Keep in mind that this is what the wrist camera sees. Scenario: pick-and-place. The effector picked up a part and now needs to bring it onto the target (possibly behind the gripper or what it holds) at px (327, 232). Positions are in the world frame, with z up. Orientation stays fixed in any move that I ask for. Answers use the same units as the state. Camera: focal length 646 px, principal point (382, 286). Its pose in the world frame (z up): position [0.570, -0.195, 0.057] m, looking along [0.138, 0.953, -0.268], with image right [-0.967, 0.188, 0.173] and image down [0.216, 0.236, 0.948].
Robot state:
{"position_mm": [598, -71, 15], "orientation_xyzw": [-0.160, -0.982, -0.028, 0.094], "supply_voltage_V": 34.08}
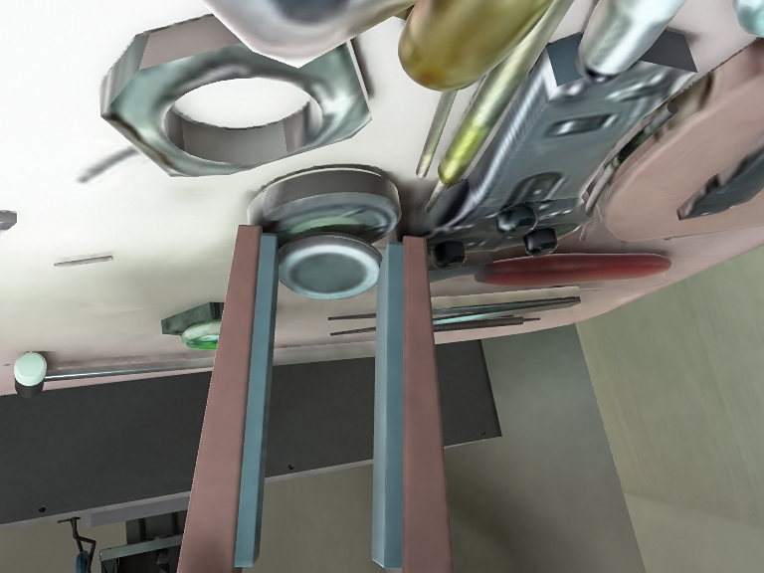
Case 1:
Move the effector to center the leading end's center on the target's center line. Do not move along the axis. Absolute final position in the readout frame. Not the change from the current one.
[596, -77, 15]
